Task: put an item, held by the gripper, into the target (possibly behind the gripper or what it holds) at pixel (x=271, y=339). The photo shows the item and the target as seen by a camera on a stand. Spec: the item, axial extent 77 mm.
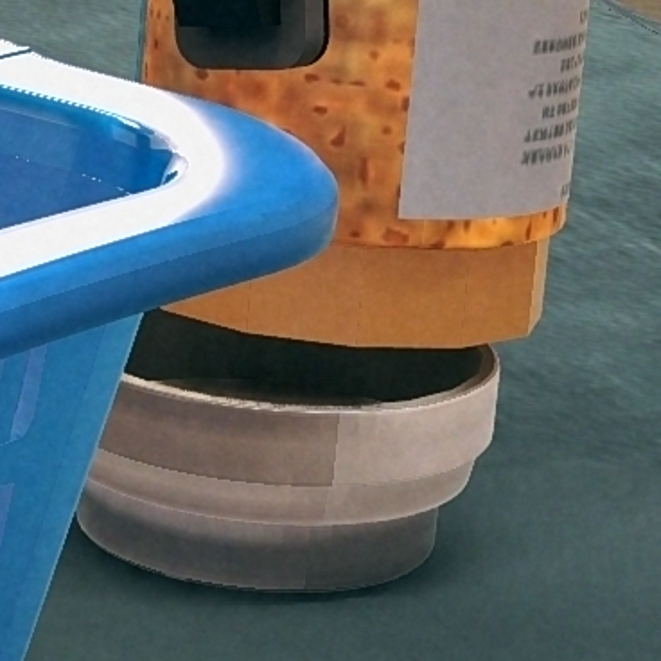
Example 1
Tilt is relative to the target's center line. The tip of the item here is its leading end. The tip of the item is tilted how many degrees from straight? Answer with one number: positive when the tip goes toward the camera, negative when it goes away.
+4.3°
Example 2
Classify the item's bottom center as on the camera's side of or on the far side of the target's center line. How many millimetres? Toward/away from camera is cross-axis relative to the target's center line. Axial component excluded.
Far side, 4.7 mm
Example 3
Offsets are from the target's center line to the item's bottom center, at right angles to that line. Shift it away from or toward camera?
Toward
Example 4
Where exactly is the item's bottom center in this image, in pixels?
[336, 300]
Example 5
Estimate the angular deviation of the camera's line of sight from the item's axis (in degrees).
78.2°
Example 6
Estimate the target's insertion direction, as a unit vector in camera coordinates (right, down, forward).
[-0.09, 0.95, 0.31]
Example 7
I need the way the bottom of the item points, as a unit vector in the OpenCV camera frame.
[-0.09, 0.97, 0.23]
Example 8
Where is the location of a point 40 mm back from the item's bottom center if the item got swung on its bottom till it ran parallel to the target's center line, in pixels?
[360, 45]
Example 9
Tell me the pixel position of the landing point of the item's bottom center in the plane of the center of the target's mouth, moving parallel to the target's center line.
[333, 336]
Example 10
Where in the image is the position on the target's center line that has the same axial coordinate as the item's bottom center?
[274, 303]
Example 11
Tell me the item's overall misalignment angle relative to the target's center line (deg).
4.3°
